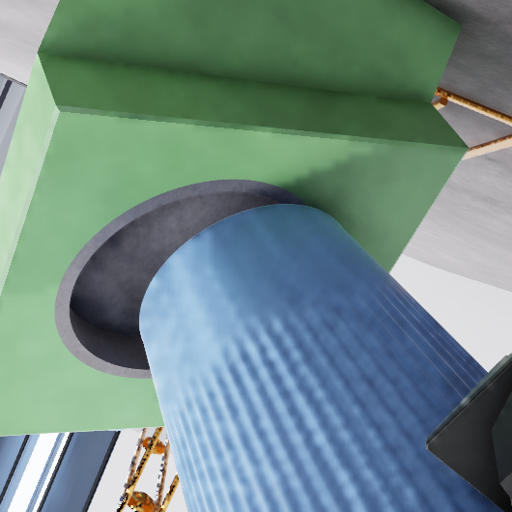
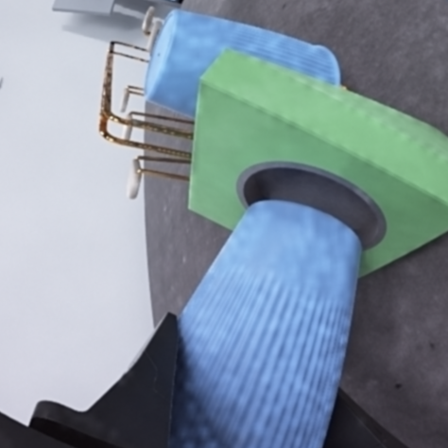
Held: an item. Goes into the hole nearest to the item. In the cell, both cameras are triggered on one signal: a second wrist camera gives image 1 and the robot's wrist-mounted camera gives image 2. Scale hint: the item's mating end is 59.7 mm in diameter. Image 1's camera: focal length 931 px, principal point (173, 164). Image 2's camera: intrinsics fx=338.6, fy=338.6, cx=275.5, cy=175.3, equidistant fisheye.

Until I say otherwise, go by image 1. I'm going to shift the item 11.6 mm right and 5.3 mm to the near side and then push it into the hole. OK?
Not yet. That move goes the wrong way. Tilt the item's rear end 3° left, pivoting on its leading end. Move the item 11.6 mm left and 5.3 mm to the near side. Then push it straight in.
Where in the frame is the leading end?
(244, 287)
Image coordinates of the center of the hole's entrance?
(193, 287)
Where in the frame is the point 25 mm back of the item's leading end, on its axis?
(287, 362)
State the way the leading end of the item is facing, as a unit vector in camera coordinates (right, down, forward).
[-0.35, -0.61, 0.71]
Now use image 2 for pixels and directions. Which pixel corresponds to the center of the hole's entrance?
(308, 214)
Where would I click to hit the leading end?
(303, 231)
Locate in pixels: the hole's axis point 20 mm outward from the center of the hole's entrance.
(293, 253)
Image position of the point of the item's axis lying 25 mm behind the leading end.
(285, 279)
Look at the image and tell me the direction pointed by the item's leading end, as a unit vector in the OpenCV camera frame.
[0.35, -0.80, 0.50]
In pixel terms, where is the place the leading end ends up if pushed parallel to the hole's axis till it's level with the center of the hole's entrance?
(305, 227)
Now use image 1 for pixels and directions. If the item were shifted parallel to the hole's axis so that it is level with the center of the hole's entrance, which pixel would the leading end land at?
(240, 279)
